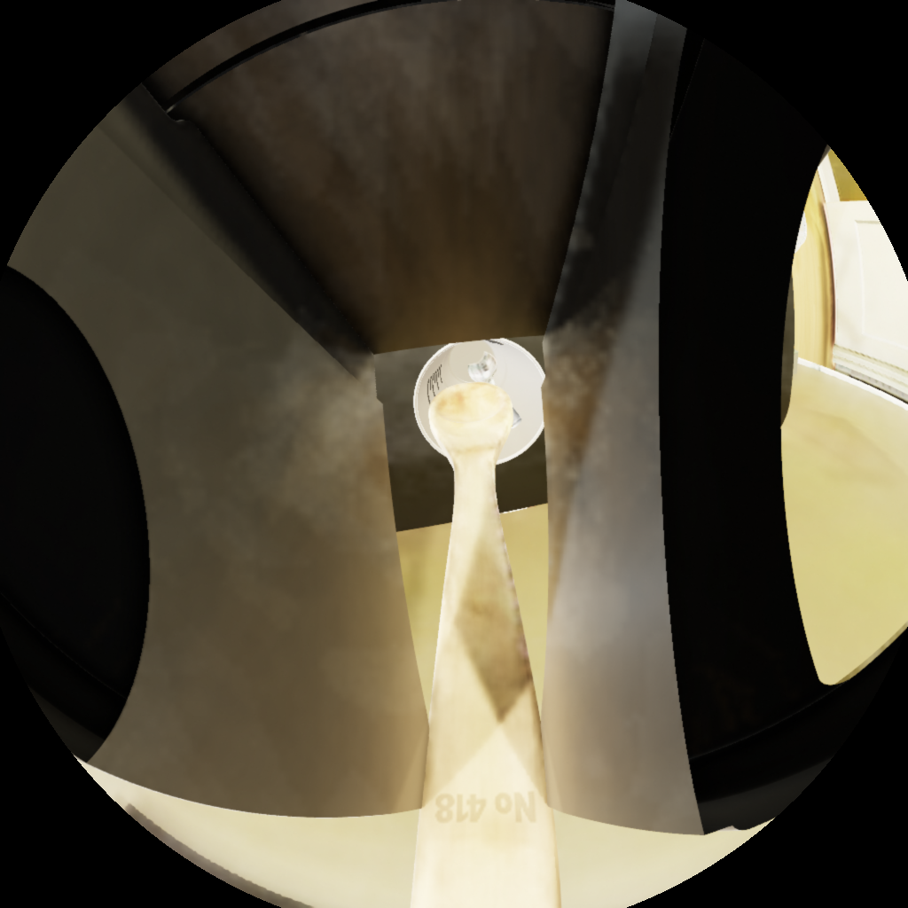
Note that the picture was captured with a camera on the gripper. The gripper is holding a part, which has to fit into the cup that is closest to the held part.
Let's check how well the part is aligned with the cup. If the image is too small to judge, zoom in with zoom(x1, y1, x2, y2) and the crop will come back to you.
zoom(330, 210, 670, 550)
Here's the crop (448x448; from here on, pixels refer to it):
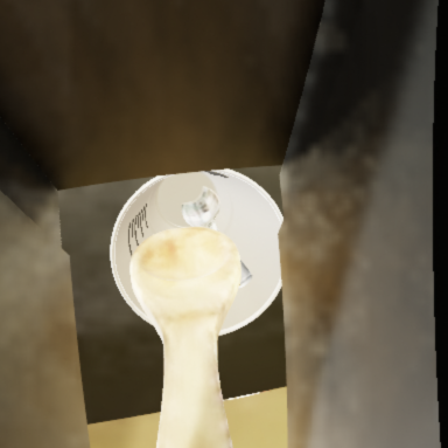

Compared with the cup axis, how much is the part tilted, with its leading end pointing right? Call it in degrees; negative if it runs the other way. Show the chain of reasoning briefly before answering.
Leading end at (182, 233)
50 mm back along its center line: (184, 267)
If it were straight, that would be at (186, 263)
The difference has a component of 3.1 px left
At about 2.52 px/mm, that's 3.1 / 2.52 = 1.2 mm
Its back end leans asin(1.2 / 50) = 1° that way, so its leading end points right
=> +1

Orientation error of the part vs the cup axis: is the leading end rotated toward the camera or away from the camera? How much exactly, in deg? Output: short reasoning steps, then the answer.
If it were straight, the part would be seen about 14° from end-on
It's seen about 16° from end-on
Its back end leans 16 - 14 = 2° away from the camera, so its leading end points toward the camera
=> 2° toward

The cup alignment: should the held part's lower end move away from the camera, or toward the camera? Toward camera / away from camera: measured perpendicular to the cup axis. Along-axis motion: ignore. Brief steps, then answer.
Leading end at (182, 233), cup at (201, 257)
Gap along the axis ≈ 9.0 mm
Pushed straight in, it lands at (181, 228)
Its miss has a component of 31.6 px toward the camera
Scale that way ≈ 1.82 px/mm
Offset = 31.6 / 1.82 = 17.4 mm
=> Away
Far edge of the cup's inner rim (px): (216, 333)
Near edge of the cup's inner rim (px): (183, 171)
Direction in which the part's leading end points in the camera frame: [0.02, -0.46, 0.89]
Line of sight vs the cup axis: 18°
